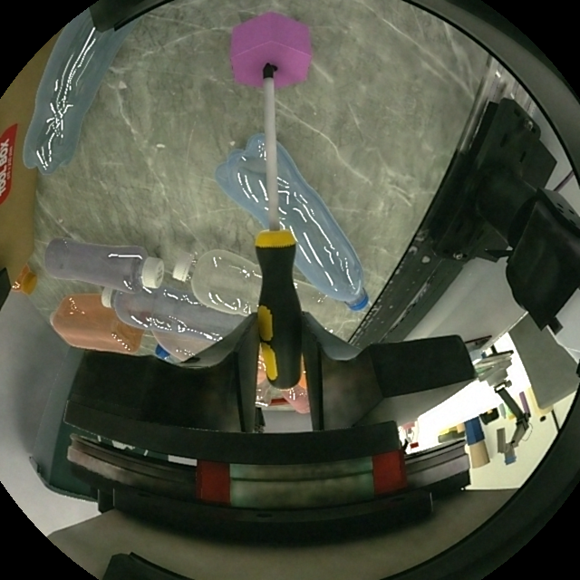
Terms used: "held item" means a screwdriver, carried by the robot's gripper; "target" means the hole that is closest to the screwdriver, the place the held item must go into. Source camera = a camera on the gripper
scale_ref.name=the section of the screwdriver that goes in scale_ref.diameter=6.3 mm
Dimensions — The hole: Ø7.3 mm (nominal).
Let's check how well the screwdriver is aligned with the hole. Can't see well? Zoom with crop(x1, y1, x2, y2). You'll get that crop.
crop(220, 20, 320, 120)
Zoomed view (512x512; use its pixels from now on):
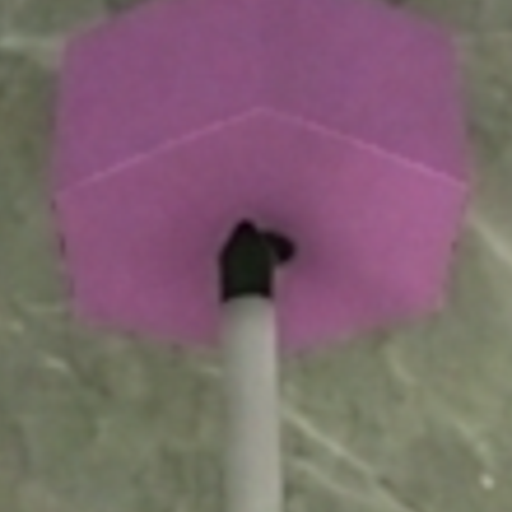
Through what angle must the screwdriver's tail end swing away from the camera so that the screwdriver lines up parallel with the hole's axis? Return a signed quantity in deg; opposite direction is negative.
-8
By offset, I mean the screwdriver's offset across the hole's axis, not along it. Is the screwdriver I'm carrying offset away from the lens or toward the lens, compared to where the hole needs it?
It's offset toward the lens.
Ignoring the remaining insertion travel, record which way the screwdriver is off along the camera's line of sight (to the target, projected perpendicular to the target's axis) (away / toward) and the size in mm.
Toward, 6.2 mm
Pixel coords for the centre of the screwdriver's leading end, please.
x=244, y=223
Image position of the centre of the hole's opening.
x=259, y=251
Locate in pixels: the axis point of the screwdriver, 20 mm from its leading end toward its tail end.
x=248, y=369
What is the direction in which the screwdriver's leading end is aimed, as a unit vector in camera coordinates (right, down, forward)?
[-0.04, -0.93, -0.37]
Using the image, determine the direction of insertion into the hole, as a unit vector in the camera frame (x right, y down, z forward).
[-0.04, -0.97, -0.23]
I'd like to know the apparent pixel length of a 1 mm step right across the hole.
9.1
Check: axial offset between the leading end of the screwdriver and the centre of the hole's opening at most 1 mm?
yes
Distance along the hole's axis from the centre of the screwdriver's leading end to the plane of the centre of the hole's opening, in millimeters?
0.6 mm
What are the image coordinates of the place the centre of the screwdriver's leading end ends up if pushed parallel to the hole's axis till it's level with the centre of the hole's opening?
x=244, y=219
